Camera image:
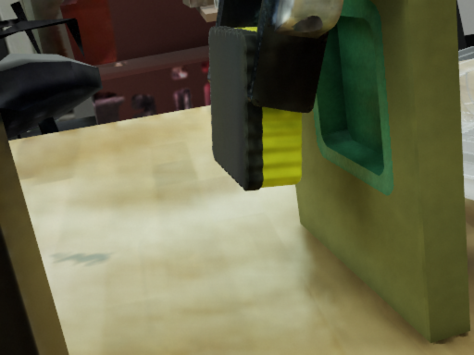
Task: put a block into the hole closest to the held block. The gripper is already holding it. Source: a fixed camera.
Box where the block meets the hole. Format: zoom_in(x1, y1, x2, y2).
zoom_in(150, 0, 420, 270)
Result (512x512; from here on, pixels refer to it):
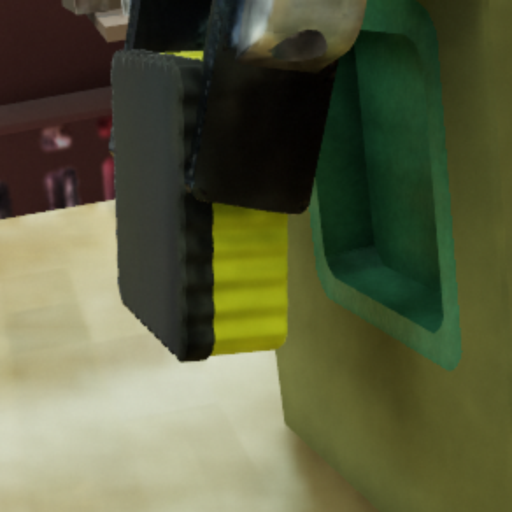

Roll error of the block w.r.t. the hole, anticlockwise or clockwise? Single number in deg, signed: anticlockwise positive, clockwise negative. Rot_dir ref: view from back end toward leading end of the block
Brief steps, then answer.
Across its leading end, its midline runs from x=242, y=54 to x=243, y=321
Matched to the hole, that would run from x=243, y=54 to x=243, y=320
So it's rolled about 1° anticlockwise
Answer: 1

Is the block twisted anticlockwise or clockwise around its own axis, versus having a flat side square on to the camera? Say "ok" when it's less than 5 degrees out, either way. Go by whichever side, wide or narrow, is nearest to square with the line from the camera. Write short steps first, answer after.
Across its leading end, its midline runs from x=242, y=54 to x=243, y=321
Square to the camera, that would run from x=235, y=55 to x=250, y=324
So it's rolled about 9° clockwise
Answer: clockwise

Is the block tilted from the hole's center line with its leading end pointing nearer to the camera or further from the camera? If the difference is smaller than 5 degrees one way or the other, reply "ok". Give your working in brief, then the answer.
If it were straight, the block would be seen about 73° from end-on
It's seen about 72° from end-on
Its back end leans 73 - 72 = 1° nearer to the camera, so its leading end points further from the camera
Answer: ok

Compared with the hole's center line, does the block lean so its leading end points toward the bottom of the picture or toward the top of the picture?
down

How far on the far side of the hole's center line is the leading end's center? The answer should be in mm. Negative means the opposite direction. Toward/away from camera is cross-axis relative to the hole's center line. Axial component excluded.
7.4
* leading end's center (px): x=243, y=191
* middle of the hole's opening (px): x=366, y=170
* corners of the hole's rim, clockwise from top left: x=298, y=23, x=420, y=35, x=445, y=340, x=326, y=272
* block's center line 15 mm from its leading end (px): x=166, y=196
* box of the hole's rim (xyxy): [298, 23, 445, 340]
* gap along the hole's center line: 22.0 mm
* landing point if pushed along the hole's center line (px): x=350, y=168
